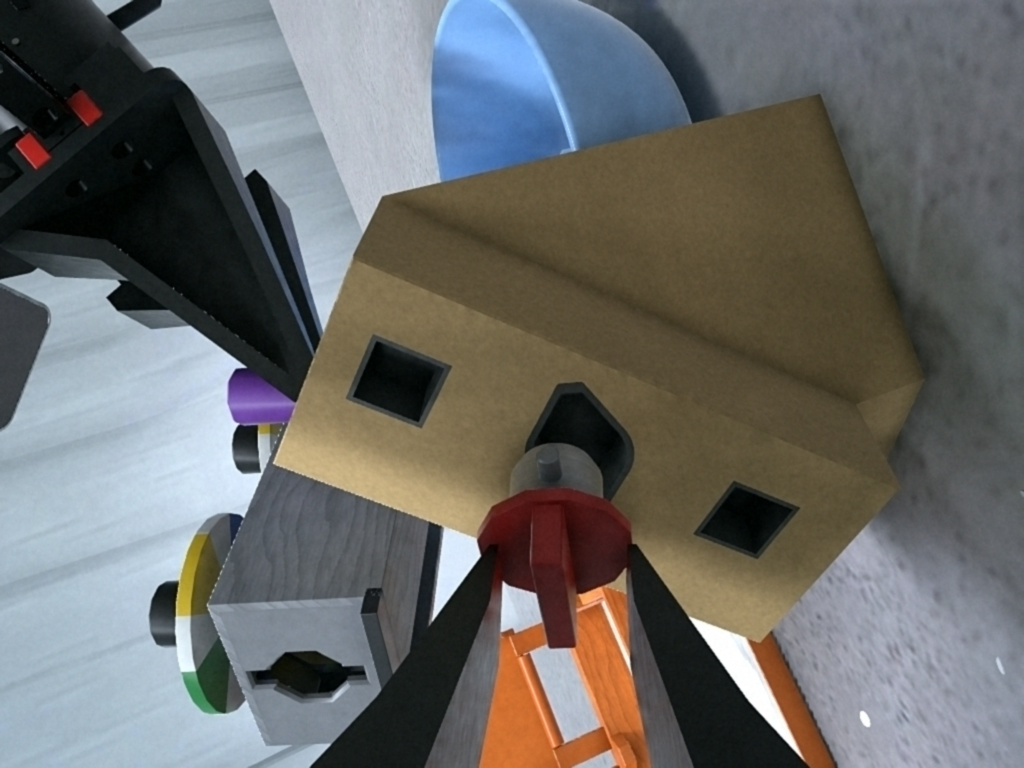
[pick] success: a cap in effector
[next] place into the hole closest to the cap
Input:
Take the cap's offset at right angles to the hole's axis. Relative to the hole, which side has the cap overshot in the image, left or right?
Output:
Left
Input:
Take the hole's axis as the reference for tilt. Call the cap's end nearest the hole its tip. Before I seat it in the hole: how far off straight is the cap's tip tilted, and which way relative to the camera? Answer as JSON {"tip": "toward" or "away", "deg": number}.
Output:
{"tip": "toward", "deg": 9.6}
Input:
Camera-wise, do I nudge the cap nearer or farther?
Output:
farther
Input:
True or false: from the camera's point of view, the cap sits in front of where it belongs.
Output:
True
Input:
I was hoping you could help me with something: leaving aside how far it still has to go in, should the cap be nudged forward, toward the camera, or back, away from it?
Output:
back
